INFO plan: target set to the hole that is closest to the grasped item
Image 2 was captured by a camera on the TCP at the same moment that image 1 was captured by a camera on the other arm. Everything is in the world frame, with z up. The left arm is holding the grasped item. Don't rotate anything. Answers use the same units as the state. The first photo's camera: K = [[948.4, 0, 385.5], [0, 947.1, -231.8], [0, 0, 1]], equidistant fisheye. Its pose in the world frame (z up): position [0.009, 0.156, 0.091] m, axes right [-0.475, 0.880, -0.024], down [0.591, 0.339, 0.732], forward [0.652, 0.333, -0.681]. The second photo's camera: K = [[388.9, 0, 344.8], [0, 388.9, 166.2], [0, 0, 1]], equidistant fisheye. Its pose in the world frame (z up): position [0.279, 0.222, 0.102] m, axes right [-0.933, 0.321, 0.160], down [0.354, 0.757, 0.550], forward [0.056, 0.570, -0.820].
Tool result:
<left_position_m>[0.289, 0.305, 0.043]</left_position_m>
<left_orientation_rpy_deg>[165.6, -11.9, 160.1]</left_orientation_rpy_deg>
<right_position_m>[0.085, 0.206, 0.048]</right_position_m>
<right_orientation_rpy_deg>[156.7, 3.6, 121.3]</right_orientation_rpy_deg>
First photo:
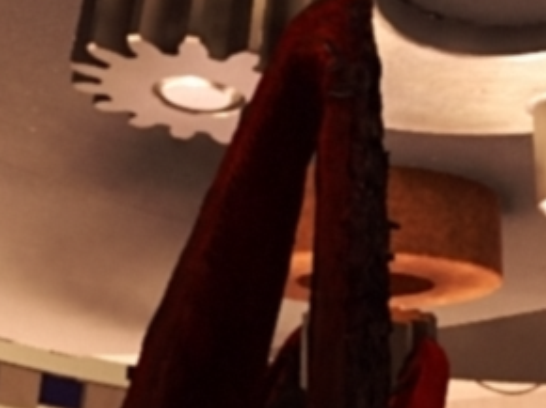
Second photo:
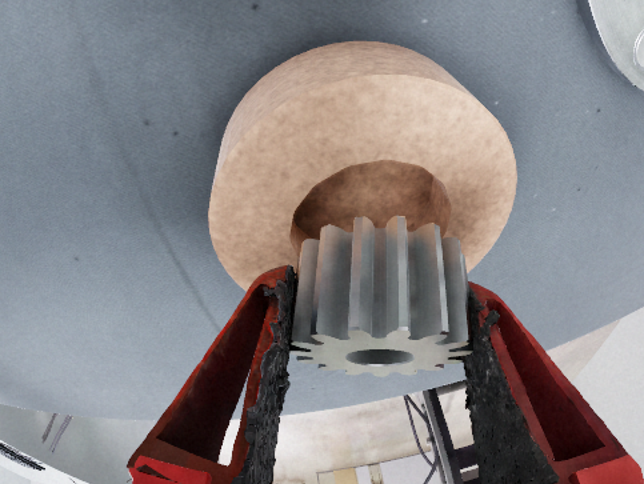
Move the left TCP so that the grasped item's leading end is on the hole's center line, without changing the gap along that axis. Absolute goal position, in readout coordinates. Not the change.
[0.288, 0.303, 0.043]

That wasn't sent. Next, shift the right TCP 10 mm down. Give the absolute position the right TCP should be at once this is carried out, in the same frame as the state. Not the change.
[0.085, 0.206, 0.038]

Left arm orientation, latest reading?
[165.6, -11.9, 160.1]
